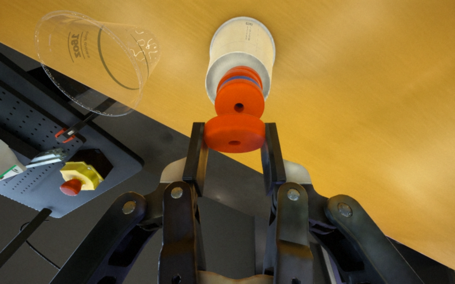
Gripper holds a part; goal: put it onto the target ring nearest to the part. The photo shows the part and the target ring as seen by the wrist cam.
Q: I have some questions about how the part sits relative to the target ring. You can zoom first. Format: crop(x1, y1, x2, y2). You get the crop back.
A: crop(160, 30, 310, 180)
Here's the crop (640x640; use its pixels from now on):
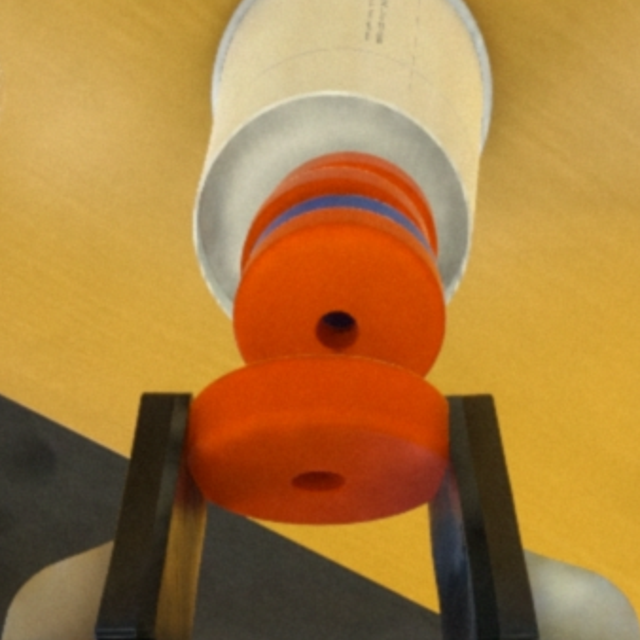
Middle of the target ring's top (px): (337, 331)

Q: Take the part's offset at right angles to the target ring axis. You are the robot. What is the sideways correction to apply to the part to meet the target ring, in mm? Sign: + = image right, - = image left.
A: +1.3 mm

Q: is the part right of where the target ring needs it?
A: no
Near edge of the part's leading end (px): (334, 348)

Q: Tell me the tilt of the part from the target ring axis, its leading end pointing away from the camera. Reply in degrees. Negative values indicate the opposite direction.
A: -27

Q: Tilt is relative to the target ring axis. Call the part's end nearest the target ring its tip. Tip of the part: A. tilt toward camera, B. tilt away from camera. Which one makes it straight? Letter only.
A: B
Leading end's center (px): (318, 419)

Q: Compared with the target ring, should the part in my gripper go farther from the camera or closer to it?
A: It should go farther from the camera.

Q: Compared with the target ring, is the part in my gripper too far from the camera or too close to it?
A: It's too close to the camera.

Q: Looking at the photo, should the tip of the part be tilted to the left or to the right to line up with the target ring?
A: To the right.

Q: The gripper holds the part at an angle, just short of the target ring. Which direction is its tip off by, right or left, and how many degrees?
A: Left, 6 degrees
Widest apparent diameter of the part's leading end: 264 px
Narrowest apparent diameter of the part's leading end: 124 px
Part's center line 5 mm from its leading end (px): (319, 451)
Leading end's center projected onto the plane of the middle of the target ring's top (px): (330, 321)
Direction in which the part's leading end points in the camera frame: [0.02, -0.92, 0.40]
